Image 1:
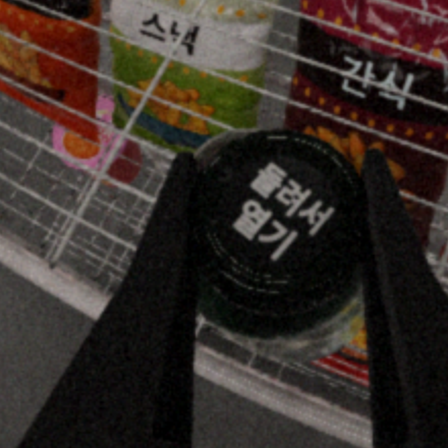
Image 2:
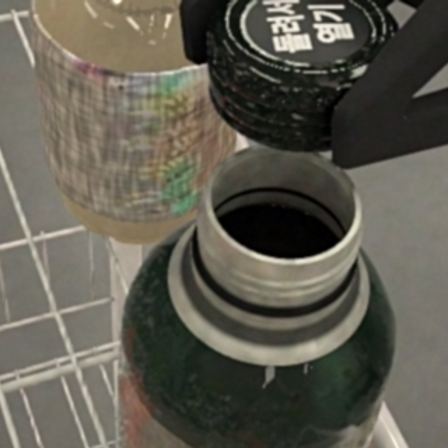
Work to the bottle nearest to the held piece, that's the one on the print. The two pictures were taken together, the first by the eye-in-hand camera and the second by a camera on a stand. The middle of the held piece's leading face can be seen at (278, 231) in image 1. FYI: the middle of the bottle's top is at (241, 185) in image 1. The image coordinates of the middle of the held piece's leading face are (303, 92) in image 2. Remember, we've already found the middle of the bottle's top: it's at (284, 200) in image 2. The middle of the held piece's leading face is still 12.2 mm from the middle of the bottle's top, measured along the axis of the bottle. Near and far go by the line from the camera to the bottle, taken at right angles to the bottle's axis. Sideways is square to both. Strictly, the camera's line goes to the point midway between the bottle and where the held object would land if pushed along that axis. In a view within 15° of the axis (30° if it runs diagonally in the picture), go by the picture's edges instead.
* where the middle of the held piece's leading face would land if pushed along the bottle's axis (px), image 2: (295, 134)
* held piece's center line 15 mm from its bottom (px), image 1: (278, 212)
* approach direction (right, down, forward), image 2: [-0.19, 0.58, 0.79]
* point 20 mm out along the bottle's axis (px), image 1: (225, 155)
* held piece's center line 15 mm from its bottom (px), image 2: (306, 29)
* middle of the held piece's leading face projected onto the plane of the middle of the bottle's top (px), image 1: (285, 245)
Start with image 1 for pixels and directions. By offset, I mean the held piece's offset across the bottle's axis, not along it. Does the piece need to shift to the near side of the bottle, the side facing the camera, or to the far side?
far
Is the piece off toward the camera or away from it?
toward
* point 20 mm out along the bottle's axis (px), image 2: (298, 130)
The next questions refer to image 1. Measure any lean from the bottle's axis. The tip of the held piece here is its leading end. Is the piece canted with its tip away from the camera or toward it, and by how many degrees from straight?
Tip away from the camera, 4°
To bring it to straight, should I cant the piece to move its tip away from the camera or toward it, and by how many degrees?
Tip toward the camera, 4°
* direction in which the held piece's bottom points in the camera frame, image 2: [-0.09, 0.66, 0.74]
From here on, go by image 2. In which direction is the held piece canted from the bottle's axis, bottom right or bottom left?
right
